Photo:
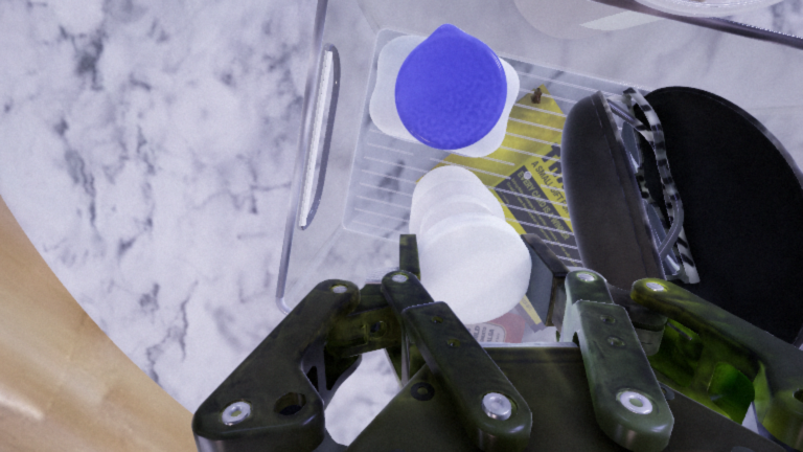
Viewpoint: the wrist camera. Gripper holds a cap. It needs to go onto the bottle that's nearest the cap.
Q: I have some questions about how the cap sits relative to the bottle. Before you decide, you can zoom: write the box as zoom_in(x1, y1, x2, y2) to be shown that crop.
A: zoom_in(390, 170, 580, 360)
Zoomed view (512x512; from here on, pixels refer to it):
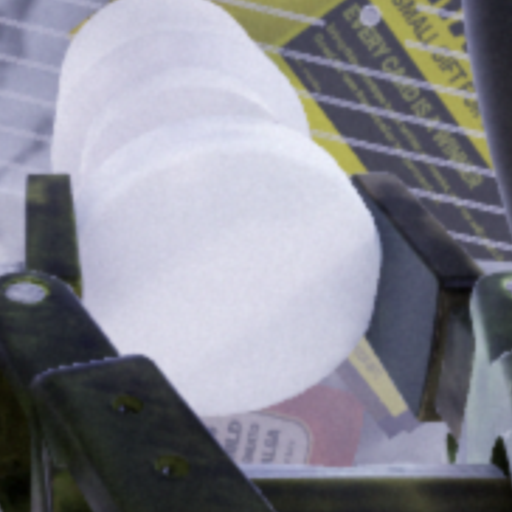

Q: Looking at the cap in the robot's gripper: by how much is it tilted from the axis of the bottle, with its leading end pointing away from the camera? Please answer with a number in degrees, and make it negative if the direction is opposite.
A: -10

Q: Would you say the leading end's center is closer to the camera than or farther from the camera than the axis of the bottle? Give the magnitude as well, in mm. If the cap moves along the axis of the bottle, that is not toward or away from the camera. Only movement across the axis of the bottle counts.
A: 0 mm
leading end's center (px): (211, 251)
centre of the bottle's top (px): (191, 194)
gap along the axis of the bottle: 30 mm
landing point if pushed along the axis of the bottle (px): (192, 192)
